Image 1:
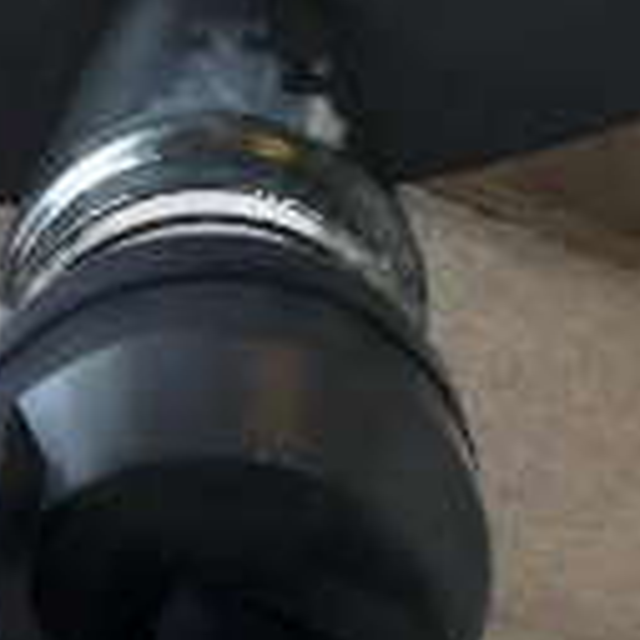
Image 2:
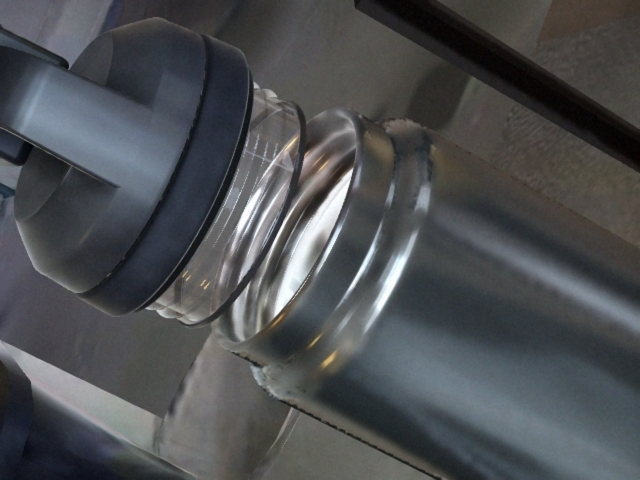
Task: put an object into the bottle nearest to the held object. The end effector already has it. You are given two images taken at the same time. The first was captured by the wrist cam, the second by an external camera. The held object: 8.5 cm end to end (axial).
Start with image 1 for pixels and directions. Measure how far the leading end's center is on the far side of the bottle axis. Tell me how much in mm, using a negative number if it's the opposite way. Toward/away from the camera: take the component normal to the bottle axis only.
-3.3
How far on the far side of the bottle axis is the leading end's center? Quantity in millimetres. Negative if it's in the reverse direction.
-3.3
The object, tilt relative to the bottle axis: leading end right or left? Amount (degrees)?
2 deg left
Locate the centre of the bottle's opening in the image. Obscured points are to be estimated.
(207, 373)
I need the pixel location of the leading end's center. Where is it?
(205, 396)
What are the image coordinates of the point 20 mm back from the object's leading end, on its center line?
(206, 470)
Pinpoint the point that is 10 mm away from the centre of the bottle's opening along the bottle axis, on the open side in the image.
(206, 405)
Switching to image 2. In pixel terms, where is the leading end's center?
(243, 216)
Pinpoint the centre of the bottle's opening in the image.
(283, 226)
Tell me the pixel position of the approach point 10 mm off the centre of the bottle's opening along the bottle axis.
(253, 210)
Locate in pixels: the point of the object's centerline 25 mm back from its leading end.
(163, 176)
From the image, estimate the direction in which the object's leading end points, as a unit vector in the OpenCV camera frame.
[0.84, 0.42, 0.34]
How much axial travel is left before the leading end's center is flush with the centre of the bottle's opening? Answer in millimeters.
12.5 mm
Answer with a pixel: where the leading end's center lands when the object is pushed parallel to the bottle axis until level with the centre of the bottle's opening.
(281, 236)
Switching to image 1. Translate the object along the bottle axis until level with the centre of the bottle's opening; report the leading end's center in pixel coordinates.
(207, 356)
